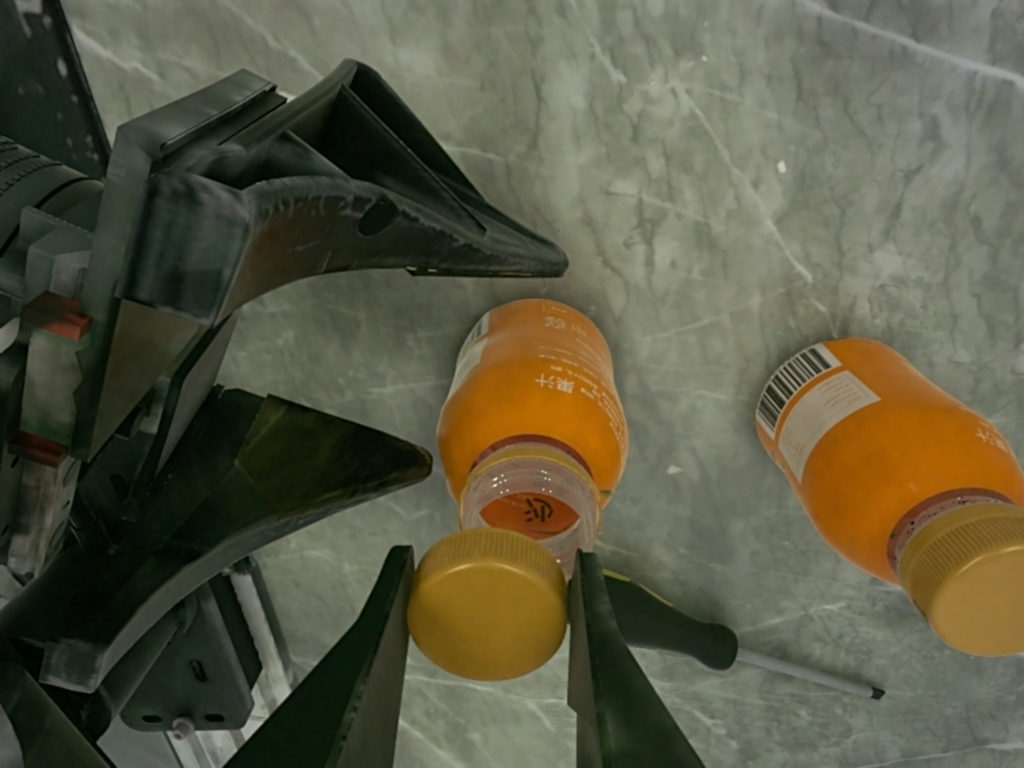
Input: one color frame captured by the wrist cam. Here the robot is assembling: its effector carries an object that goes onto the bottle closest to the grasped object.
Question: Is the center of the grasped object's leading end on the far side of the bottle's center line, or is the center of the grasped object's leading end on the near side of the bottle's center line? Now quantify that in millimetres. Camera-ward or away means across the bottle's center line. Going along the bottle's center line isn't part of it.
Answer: far side, 11.7 mm
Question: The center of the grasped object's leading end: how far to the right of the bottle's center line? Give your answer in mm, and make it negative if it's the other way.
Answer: -9.2
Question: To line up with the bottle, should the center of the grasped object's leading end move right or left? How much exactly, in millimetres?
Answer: right, 9.2 mm
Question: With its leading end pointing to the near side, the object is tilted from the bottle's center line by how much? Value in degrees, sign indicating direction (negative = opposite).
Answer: -1
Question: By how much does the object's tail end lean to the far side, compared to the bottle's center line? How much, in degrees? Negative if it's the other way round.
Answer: -1
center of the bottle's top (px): [528, 541]
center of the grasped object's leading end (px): [489, 589]
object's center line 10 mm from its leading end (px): [487, 617]
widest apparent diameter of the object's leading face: 153 px
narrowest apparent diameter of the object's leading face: 118 px
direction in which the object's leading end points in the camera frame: [0.03, -0.41, 0.91]
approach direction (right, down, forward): [0.05, -0.42, 0.90]
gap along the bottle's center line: 6.2 mm
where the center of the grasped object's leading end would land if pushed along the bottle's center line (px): [491, 573]
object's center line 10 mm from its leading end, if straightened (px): [486, 618]
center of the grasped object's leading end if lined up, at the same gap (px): [527, 557]
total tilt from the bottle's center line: 1°
